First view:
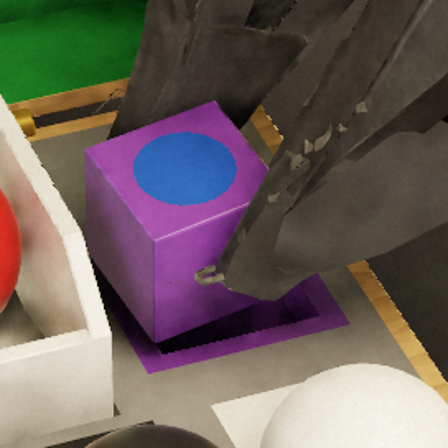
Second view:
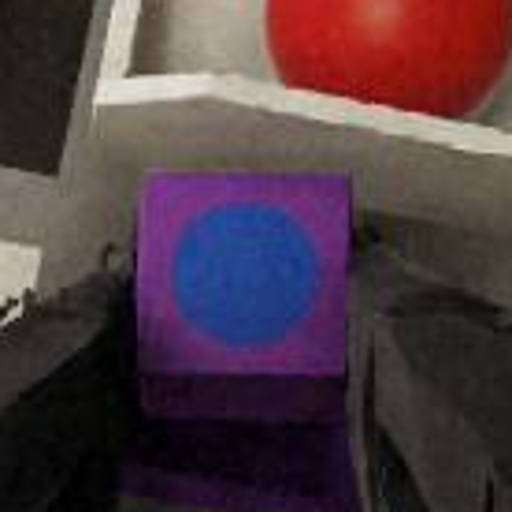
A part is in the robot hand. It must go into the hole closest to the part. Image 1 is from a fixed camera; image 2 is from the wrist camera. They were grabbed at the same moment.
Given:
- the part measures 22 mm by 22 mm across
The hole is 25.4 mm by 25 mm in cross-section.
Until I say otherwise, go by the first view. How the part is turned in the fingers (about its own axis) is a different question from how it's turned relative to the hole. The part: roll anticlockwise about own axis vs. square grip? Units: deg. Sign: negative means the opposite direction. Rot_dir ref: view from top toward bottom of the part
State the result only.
-2
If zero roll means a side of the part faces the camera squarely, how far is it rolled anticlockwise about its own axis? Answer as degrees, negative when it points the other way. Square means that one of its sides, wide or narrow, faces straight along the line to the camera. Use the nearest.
29
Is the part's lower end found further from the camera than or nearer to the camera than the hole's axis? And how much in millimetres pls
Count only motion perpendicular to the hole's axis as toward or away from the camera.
3 mm nearer
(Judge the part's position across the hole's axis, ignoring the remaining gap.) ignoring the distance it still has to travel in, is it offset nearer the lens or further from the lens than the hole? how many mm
nearer the lens, 3 mm
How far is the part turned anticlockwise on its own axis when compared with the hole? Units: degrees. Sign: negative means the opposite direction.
9
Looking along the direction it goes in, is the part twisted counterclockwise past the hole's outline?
Yes.
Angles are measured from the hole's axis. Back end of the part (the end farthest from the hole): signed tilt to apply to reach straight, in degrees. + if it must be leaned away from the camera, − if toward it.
8°
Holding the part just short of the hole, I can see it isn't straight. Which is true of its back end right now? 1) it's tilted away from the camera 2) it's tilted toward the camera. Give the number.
2
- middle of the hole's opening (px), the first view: [212, 286]
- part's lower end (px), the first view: [184, 272]
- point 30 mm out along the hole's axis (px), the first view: [210, 125]
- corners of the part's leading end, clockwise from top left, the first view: [84, 251], [213, 201], [285, 294], [154, 346]
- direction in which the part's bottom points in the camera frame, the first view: [-0.03, 0.70, 0.71]
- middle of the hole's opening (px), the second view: [242, 375]
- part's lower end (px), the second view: [245, 325]
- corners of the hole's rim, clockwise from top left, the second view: [158, 250], [365, 294], [330, 503], [114, 458]
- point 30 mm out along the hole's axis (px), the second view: [280, 327]
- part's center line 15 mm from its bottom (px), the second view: [244, 290]
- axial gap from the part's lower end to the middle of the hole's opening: 5 mm
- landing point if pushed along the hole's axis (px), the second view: [240, 333]
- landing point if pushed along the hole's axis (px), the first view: [185, 298]
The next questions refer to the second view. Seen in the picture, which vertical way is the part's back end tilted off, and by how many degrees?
Up, 4°
